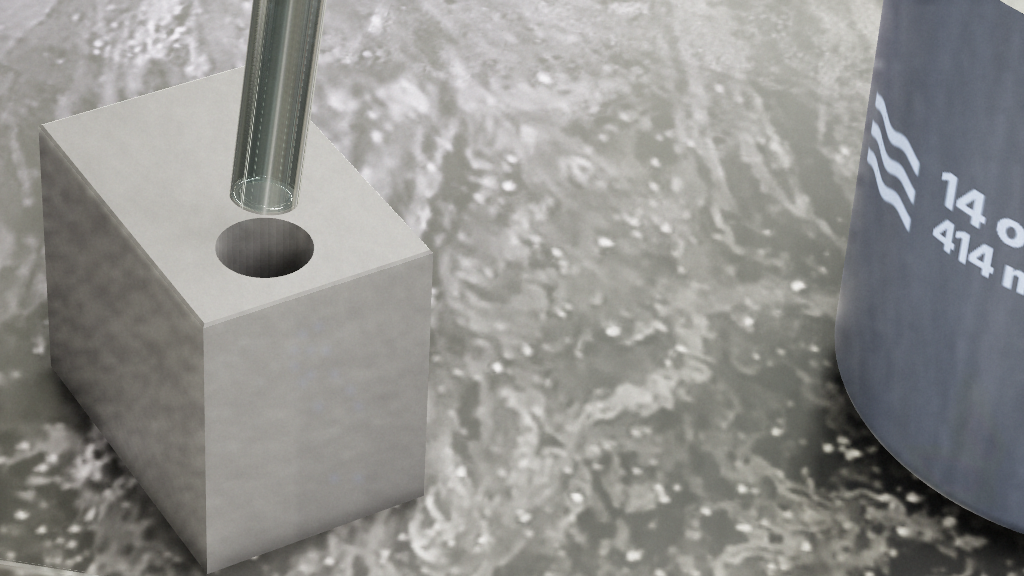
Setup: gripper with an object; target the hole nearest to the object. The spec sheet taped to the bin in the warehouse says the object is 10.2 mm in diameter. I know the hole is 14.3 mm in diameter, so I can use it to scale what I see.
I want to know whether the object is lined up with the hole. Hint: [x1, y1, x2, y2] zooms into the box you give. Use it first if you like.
[70, 0, 460, 390]
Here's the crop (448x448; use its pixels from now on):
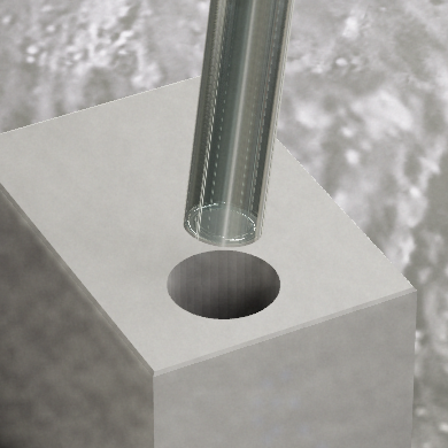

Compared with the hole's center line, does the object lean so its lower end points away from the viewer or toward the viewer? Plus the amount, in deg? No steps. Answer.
5° toward

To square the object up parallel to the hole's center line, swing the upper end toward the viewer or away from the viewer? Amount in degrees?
5° toward

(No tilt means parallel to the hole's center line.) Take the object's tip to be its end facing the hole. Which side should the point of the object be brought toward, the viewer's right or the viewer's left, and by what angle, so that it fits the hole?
The viewer's right, 6°

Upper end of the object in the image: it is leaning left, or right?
right

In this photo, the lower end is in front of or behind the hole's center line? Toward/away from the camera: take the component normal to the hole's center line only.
Behind

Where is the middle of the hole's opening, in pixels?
(223, 284)

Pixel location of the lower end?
(223, 225)

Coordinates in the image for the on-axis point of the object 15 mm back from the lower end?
(236, 122)

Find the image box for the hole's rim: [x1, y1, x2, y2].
[166, 250, 280, 319]

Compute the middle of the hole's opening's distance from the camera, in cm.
48.2 cm

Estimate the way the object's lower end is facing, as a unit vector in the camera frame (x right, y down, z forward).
[-0.15, 0.83, 0.53]

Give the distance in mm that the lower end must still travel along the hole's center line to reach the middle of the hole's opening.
6.4 mm

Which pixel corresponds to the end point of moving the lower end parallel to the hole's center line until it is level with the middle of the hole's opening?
(223, 266)

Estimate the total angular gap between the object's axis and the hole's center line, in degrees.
8
